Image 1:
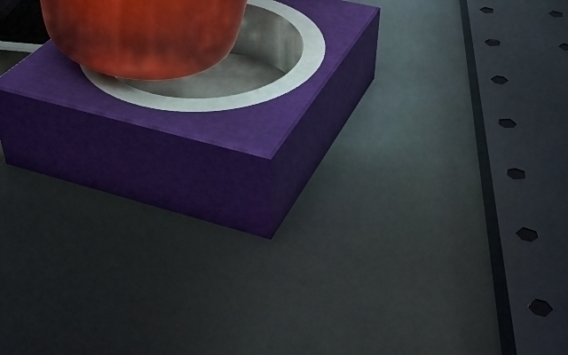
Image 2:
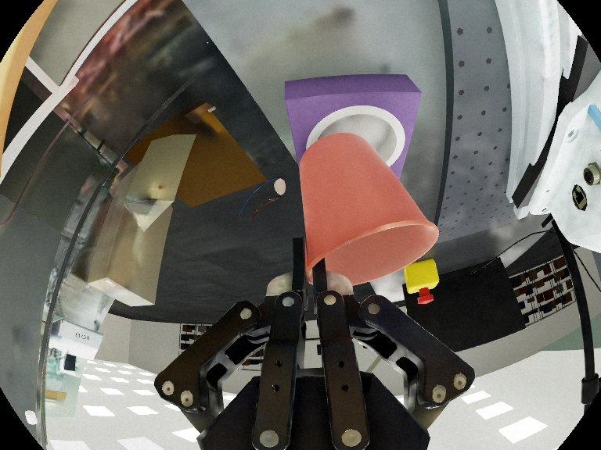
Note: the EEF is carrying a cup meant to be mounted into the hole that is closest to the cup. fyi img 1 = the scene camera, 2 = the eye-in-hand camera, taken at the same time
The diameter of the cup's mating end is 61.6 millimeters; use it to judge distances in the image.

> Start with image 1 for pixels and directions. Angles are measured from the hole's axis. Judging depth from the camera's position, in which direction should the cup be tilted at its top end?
Away from the camera's position
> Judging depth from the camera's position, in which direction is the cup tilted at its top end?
Toward the camera's position
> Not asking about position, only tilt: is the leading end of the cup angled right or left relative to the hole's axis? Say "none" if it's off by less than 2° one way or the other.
left
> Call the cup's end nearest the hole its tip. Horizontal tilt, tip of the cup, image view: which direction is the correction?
Right
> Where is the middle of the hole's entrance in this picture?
(202, 44)
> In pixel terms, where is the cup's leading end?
(142, 31)
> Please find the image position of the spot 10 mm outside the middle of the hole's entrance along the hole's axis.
(201, 15)
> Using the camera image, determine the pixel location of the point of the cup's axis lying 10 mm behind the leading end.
(144, 2)
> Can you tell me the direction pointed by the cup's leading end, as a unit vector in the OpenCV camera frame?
[-0.15, 0.76, 0.63]
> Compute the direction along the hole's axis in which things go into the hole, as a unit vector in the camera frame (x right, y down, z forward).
[-0.01, 0.79, 0.61]
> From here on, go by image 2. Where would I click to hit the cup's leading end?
(336, 161)
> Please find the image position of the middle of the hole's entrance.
(357, 148)
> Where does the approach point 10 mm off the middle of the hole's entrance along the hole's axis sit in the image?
(359, 157)
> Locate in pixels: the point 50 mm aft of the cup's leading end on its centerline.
(358, 215)
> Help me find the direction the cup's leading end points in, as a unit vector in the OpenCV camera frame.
[-0.19, -0.83, 0.52]
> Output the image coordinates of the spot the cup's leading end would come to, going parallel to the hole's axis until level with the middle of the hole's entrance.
(335, 157)
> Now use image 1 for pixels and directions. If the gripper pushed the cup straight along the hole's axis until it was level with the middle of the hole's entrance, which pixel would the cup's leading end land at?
(144, 44)
